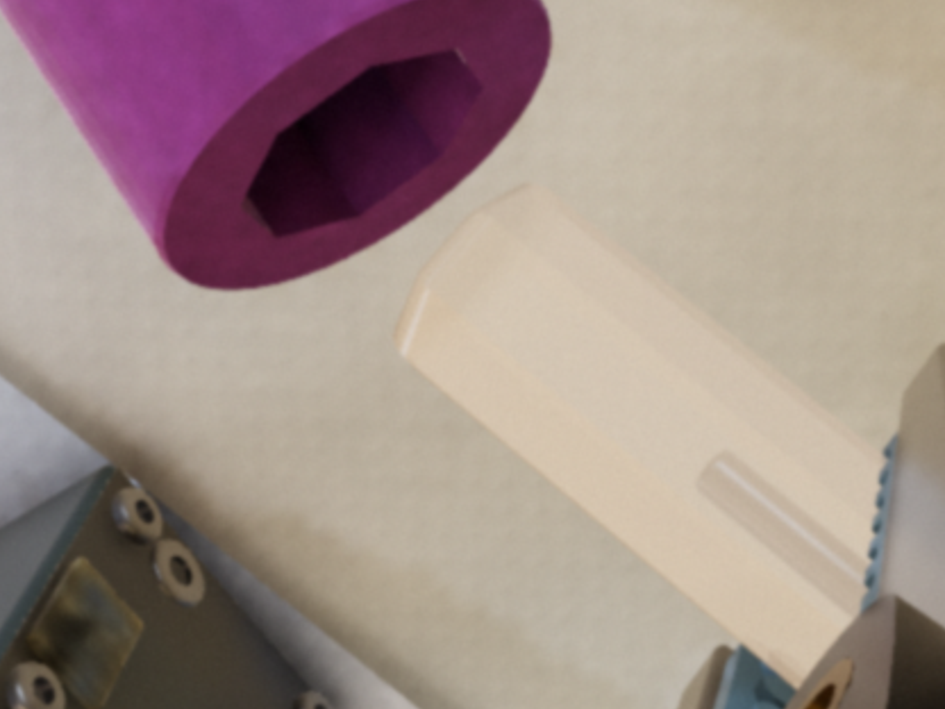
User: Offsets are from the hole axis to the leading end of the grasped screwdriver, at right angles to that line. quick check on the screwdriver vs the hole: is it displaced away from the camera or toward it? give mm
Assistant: away from the camera, 10.4 mm

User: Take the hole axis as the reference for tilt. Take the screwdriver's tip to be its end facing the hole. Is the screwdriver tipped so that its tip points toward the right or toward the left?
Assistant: Its tip points toward the left.

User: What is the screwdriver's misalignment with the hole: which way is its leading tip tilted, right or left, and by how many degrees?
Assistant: Left, 14 degrees

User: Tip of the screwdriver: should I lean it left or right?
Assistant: Right.

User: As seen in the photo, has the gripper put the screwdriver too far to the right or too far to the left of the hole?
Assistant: It has put it too far to the right.
